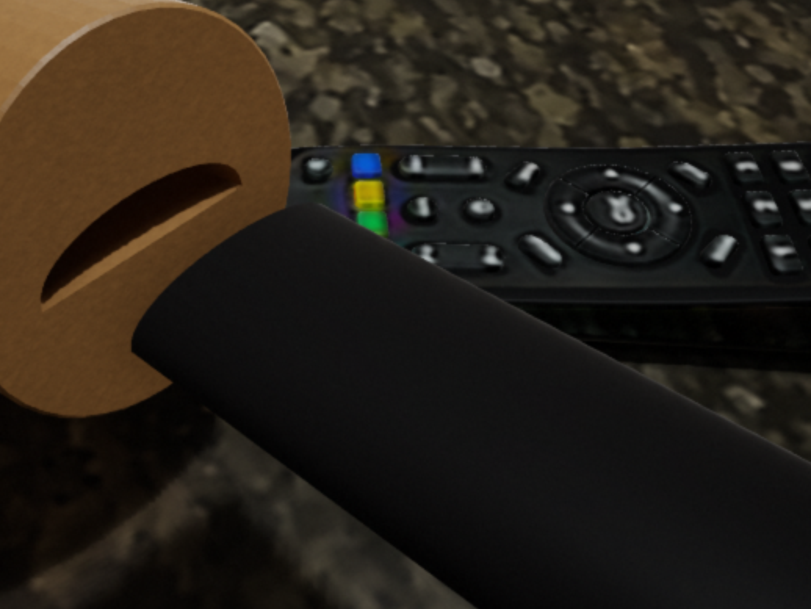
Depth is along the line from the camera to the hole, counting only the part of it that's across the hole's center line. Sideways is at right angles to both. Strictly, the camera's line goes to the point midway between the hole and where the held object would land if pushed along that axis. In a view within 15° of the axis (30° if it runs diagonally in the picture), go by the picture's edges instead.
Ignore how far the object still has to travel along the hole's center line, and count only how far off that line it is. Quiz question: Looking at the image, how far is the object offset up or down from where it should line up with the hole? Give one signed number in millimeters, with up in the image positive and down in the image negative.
+1 mm
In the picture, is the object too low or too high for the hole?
It's too high in the picture.
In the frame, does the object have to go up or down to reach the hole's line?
It has to go down in the frame.
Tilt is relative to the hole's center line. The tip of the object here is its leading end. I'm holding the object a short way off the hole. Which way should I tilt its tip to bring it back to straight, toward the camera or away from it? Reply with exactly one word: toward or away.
away
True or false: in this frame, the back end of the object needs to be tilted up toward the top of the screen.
True
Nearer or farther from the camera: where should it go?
nearer
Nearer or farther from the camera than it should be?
farther
